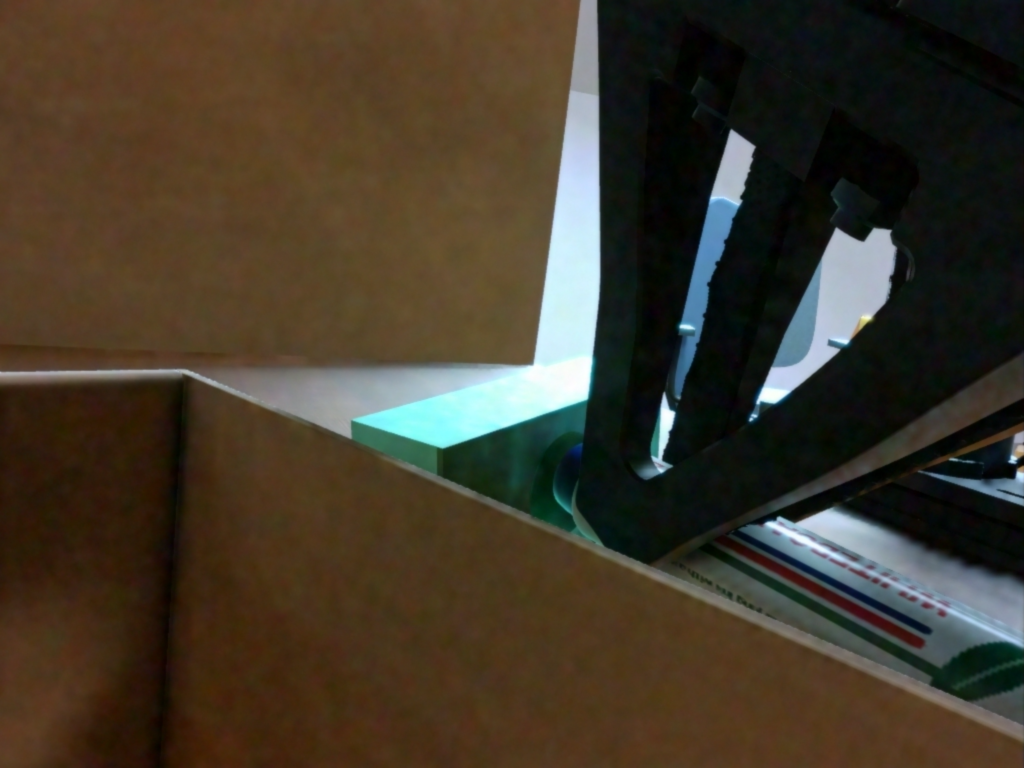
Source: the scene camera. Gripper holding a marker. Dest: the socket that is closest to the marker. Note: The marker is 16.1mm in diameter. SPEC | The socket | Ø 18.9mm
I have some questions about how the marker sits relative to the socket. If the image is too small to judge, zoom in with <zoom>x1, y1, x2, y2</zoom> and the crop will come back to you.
<zoom>400, 178, 990, 768</zoom>
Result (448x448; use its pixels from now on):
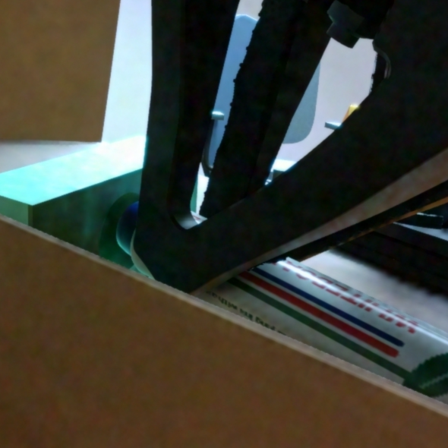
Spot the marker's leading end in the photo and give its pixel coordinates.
(133, 224)
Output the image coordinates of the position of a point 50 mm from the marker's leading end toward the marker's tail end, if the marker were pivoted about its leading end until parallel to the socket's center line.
(369, 293)
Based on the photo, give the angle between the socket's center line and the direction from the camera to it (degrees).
56°
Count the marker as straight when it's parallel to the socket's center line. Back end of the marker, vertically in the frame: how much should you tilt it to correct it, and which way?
9°, up
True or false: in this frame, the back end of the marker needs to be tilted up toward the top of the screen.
True
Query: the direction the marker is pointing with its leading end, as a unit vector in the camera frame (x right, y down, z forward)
[-0.60, -0.27, 0.75]
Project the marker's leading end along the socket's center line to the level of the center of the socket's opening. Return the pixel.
(128, 222)
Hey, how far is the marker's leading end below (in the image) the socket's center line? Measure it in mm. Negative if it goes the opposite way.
-3
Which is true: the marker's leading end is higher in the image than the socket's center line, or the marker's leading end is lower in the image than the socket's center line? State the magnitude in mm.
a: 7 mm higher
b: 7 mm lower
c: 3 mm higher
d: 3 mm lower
c
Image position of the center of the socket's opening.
(125, 233)
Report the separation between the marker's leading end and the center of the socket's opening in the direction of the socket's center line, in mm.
1 mm
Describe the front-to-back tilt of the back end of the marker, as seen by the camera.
Leaning toward the camera
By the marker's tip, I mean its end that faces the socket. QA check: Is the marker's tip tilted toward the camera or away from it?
The tip is tilted 9° away from the camera.
